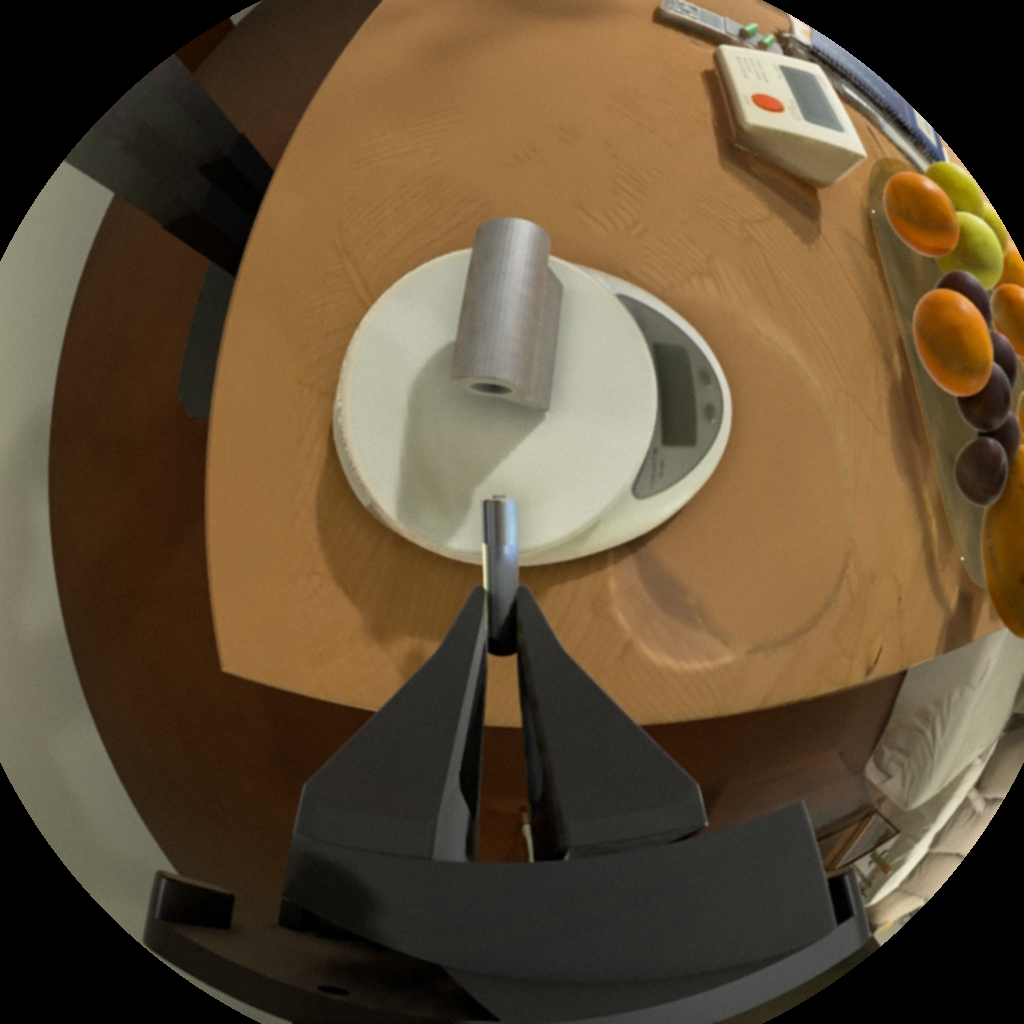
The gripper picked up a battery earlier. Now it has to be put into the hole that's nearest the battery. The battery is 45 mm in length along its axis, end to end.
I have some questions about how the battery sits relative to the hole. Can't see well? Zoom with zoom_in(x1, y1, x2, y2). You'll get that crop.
zoom_in(340, 330, 680, 670)
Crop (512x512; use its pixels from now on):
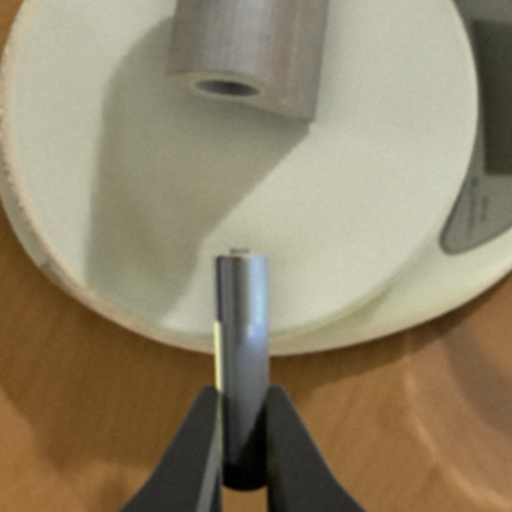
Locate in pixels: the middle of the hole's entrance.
(226, 88)
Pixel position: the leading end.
(239, 248)
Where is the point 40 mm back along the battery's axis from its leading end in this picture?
(242, 459)
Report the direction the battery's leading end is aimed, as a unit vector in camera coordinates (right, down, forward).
[-0.01, -0.99, -0.10]
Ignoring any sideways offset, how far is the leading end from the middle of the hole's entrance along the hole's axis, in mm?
26.7 mm
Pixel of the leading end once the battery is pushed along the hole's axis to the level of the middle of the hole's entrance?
(258, 99)
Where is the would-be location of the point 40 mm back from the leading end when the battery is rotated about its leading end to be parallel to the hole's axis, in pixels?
(214, 458)
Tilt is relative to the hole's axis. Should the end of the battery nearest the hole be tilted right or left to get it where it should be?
right
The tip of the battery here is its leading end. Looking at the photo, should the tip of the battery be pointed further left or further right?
It should be pointed further right.
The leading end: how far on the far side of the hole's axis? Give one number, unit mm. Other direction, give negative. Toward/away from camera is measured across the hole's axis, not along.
6.1
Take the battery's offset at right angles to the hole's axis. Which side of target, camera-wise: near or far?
Far.
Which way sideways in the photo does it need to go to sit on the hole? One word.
left
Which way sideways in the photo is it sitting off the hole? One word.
right
